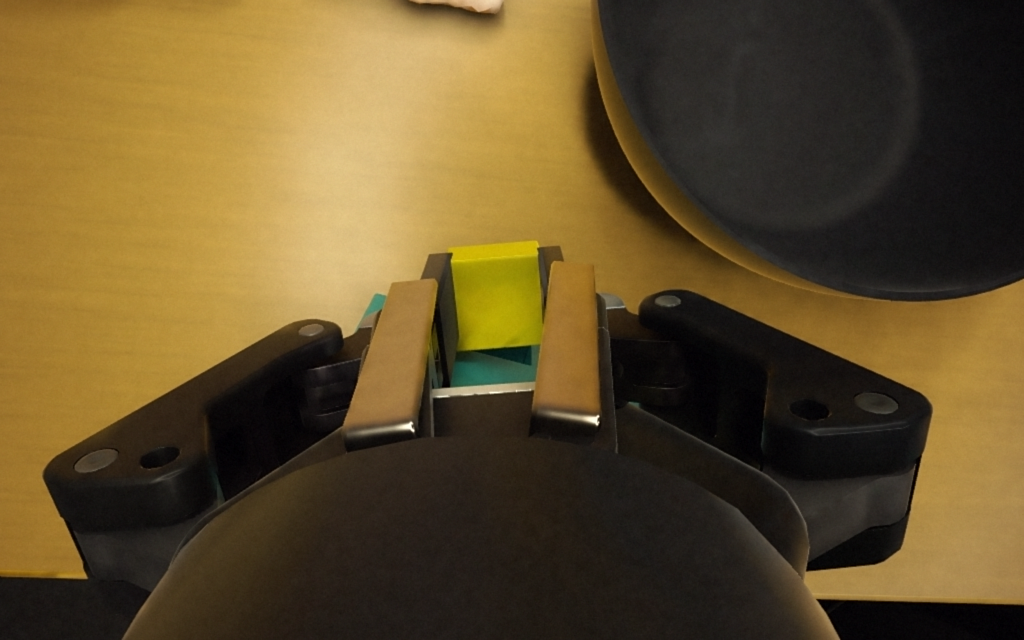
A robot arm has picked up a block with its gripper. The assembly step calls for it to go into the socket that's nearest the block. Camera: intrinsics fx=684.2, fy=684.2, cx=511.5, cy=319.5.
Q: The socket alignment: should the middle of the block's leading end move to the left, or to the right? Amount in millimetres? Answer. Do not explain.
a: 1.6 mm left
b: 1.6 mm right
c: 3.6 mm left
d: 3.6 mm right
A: c
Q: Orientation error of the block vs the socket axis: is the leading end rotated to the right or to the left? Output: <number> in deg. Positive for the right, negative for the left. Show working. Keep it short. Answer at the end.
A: Leading end at [500, 338]
20 mm back along its center line: [494, 271]
If it were straight, that would be at [519, 275]
The difference has a component of 25.4 px to the left
At about 3.63 px/mm, that's 25.4 / 3.63 = 7.0 mm
Its tail end leans asin(7.0 / 20) = 20° that way, so its leading end points to the right
=> 20
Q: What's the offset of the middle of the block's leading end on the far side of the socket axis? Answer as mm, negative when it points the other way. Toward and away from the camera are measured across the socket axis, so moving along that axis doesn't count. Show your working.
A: Leading end at [500, 338], socket at [487, 340]
Gap along the axis ≈ 7.4 mm
Pushed straight in, it lands at [493, 360]
Its miss has a component of 16.8 px nearer to the camera
Scale that way ≈ 1.53 px/mm
Offset = 16.8 / 1.53 = 11.0 mm
=> -11.0
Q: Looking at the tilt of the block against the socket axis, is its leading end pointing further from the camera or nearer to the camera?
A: Nearer
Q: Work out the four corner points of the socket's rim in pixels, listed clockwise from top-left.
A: [445, 317], [531, 339], [531, 366], [438, 342]
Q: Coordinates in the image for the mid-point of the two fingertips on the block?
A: [496, 286]
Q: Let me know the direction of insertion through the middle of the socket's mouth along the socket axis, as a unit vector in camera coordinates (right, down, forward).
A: [-0.27, 0.87, 0.41]
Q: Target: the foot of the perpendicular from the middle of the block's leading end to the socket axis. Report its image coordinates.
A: [493, 319]
